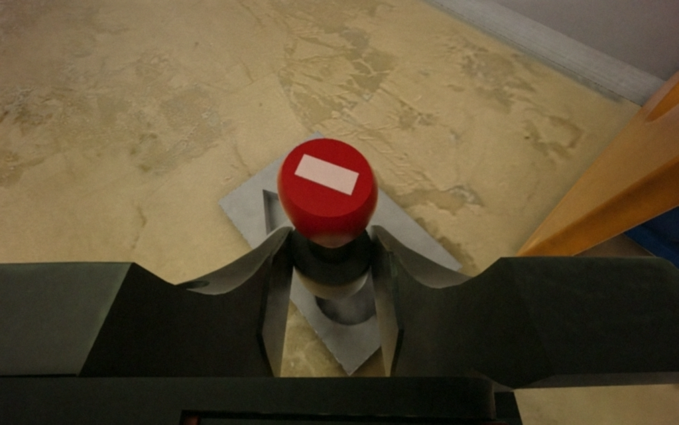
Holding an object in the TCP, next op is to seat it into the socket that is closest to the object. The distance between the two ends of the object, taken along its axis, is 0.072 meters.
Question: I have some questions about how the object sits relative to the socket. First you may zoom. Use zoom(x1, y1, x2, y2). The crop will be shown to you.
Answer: zoom(240, 140, 470, 370)
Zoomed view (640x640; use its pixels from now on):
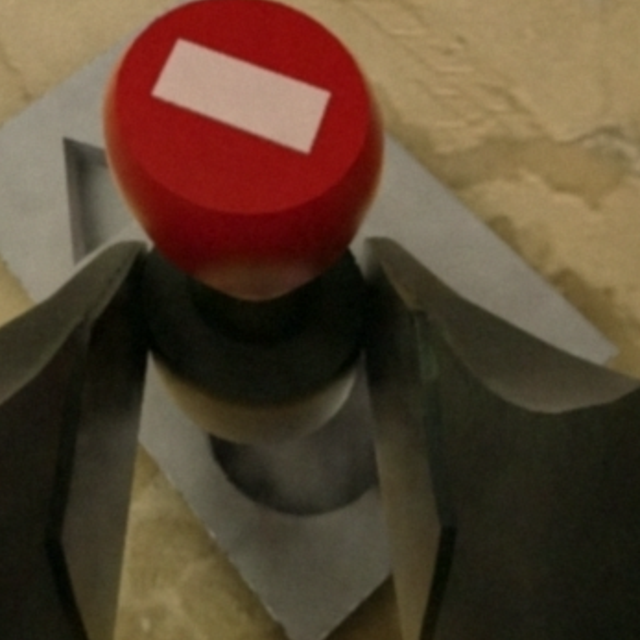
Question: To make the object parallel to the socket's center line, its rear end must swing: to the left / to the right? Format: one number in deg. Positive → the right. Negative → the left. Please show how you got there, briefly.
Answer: Leading end at (254, 341)
50 mm back along its center line: (238, 200)
If it were straight, that would be at (217, 236)
The difference has a component of 19.4 px to the right
At about 7.6 px/mm, that's 19.4 / 7.6 = 2.6 mm
Its rear end leans asin(2.6 / 50) = 3° that way, so its leading end points to the left
So: -3
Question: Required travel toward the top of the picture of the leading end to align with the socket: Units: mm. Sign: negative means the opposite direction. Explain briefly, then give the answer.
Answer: Leading end at (254, 341), socket at (296, 409)
Gap along the axis ≈ 19.4 mm
Pushed straight in, it lands at (263, 367)
Its miss has a component of 42.3 px toward the top of the picture
Scale that way ≈ 5.0 px/mm
Offset = 42.3 / 5.0 = 8.5 mm
So: -8.5
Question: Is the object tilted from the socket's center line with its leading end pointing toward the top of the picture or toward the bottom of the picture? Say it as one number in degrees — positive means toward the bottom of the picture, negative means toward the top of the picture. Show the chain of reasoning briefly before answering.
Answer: Leading end at (254, 341)
50 mm back along its center line: (238, 200)
If it were straight, that would be at (217, 236)
The difference has a component of 36.0 px toward the top of the picture
At about 7.03 px/mm, that's 36.0 / 7.03 = 5.1 mm
Its rear end leans asin(5.1 / 50) = 6° that way, so its leading end points toward the bottom of the picture
So: 6
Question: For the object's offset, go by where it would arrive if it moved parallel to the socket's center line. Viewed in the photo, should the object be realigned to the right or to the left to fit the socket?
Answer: Right
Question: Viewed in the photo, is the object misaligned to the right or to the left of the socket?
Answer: Left
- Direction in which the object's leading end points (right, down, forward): [0.02, 0.51, 0.86]
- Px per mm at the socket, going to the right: 5.0
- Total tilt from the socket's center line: 7°
